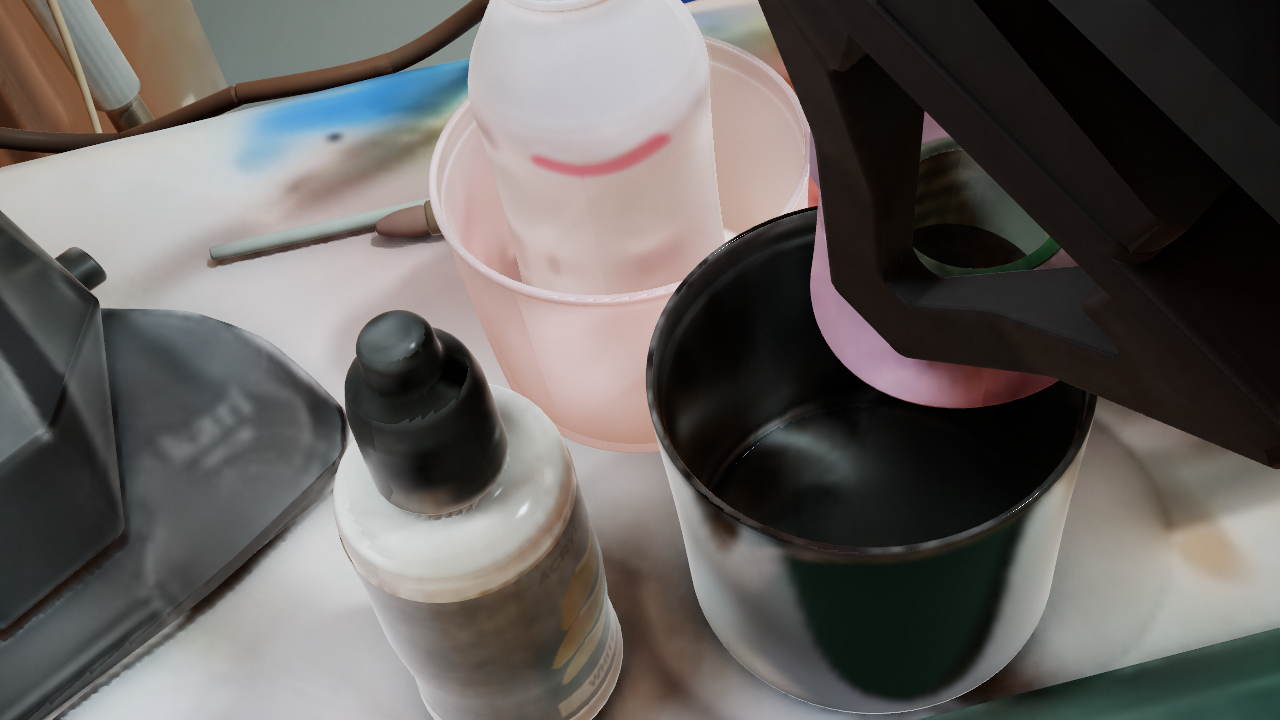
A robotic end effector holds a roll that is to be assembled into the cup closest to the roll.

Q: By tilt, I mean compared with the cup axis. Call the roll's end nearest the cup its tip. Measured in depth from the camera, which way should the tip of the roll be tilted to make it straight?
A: Toward the camera

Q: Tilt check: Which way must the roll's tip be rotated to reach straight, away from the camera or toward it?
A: The tip must be rotated 3° toward the camera.

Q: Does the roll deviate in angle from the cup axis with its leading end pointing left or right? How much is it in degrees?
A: Left, 3 deg

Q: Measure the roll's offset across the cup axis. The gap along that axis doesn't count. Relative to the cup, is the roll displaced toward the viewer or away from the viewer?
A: Away from the viewer
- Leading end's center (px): (956, 289)
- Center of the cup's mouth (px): (867, 360)
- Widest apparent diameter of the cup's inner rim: 437 px
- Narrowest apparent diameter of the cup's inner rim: 340 px
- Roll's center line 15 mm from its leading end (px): (967, 221)
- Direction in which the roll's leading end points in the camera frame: [0.07, 0.57, 0.82]
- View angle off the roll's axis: 38 deg
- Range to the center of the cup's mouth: 22.4 cm
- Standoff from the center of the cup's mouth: 7.5 mm
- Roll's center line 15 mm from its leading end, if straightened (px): (960, 216)
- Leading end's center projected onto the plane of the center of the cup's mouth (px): (953, 322)
